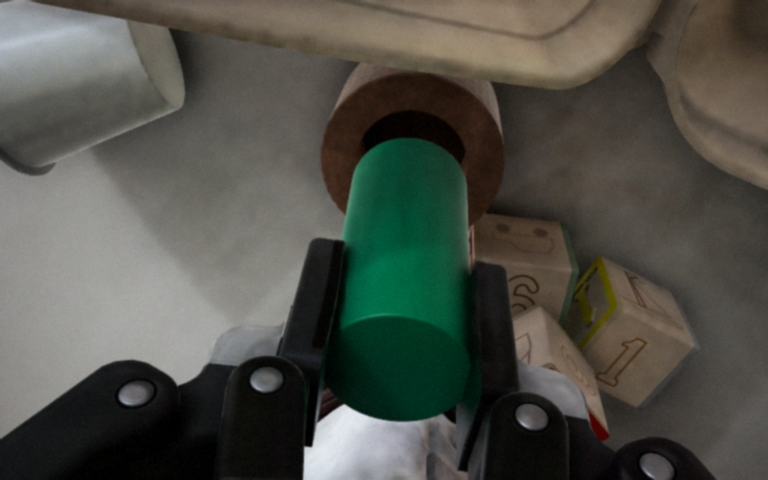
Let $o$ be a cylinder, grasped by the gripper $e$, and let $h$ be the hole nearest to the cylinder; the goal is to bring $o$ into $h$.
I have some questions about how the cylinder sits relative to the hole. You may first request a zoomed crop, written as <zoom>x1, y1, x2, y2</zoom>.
<zoom>190, 20, 620, 450</zoom>
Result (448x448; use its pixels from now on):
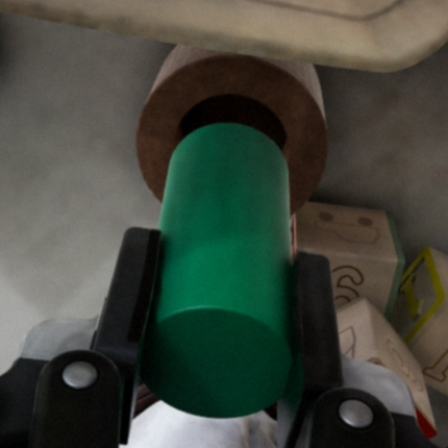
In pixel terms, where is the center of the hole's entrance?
(230, 150)
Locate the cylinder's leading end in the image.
(228, 175)
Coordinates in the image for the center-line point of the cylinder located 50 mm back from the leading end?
(216, 323)
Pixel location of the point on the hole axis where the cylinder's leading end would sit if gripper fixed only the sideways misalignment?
(227, 177)
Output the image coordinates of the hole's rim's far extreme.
(223, 202)
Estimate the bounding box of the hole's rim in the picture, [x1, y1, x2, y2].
[173, 94, 289, 202]
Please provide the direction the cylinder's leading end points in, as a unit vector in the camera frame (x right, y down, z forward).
[0.07, -0.61, 0.79]
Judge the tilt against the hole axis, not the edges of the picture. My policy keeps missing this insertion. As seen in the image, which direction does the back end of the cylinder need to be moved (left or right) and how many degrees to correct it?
Left, 2 degrees
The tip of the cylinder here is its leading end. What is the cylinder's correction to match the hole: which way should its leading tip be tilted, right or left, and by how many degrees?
Right, 2 degrees
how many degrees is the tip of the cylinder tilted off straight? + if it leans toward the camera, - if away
+8°
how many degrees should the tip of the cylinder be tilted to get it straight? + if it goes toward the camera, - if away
-8°
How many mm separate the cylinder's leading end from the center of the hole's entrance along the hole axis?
16.5 mm
